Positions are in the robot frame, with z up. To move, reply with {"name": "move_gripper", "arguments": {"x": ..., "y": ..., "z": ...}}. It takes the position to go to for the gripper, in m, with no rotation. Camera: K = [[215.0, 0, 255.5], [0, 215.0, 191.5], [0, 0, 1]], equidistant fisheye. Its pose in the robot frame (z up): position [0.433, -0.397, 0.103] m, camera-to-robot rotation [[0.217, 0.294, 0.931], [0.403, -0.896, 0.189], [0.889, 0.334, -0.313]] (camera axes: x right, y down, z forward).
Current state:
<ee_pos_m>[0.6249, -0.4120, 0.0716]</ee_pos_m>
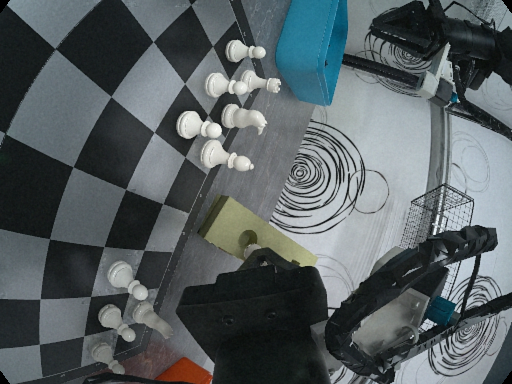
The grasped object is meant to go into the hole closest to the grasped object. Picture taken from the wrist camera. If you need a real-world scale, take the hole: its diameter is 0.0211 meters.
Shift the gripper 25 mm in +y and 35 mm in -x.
{"name": "move_gripper", "arguments": {"x": 0.5899, "y": -0.3870, "z": 0.0716}}
